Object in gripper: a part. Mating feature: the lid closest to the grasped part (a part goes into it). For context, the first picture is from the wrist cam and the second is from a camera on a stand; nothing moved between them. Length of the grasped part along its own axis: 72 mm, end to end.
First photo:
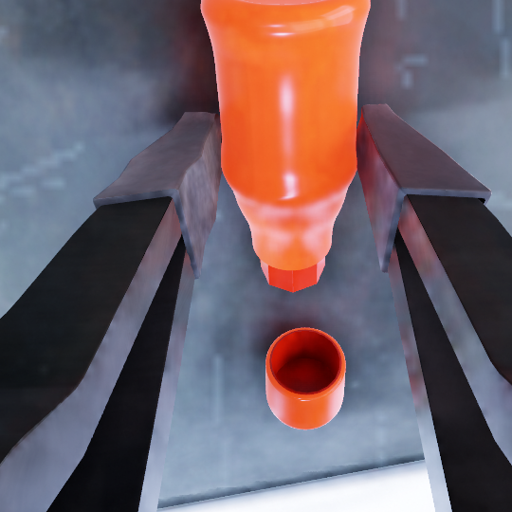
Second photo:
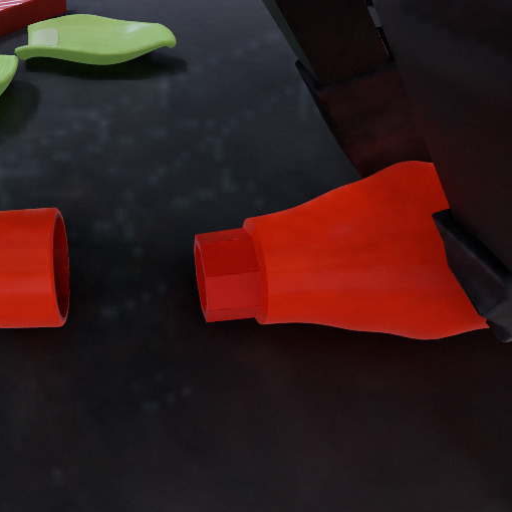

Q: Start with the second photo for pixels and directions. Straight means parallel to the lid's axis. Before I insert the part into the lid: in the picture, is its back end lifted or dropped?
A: Lifted

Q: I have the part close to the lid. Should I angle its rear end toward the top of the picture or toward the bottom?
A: Bottom

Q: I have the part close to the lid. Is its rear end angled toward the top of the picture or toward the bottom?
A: Top

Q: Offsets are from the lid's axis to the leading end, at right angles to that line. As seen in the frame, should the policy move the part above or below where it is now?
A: Above

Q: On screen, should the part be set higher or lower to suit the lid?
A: higher

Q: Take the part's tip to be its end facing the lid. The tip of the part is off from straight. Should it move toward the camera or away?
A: toward

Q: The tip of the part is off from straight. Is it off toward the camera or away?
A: away

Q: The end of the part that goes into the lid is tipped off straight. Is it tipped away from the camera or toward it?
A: away

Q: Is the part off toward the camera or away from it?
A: away

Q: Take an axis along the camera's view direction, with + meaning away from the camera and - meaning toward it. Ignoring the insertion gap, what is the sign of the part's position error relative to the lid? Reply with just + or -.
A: +
